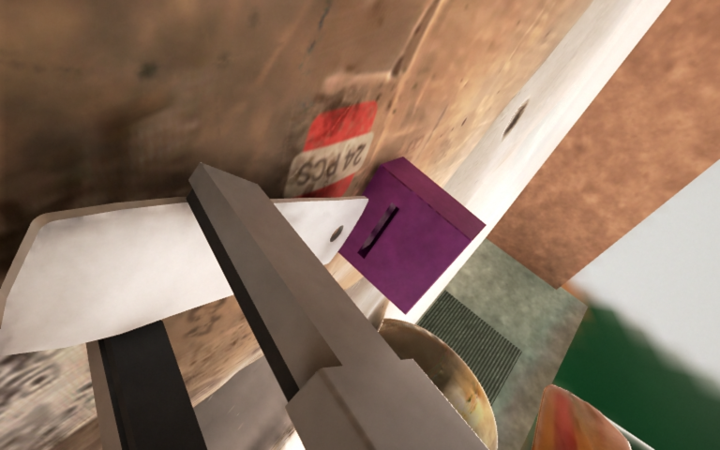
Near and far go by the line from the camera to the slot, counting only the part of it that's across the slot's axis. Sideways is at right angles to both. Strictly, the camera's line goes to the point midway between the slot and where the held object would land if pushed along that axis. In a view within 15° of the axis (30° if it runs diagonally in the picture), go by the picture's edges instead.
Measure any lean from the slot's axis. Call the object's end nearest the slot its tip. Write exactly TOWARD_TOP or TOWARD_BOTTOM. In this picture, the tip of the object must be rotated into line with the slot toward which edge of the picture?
TOWARD_TOP
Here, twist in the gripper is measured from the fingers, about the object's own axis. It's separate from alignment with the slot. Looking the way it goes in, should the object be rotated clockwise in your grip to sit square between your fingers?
Yes
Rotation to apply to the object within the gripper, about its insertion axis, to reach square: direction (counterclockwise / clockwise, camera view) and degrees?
clockwise, 6.7°
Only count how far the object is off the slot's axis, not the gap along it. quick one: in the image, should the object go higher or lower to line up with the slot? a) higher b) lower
b
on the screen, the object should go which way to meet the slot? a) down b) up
a
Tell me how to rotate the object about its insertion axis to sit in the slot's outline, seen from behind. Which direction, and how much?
Clockwise, 5.7 degrees
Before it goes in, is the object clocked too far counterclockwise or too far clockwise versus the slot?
counterclockwise
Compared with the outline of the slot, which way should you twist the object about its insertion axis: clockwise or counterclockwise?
Twist it clockwise.
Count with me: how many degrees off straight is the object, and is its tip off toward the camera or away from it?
16.3 degrees, away from the camera.
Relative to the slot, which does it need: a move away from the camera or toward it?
away
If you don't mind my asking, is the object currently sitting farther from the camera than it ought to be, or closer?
closer
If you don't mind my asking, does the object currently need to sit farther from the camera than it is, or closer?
farther
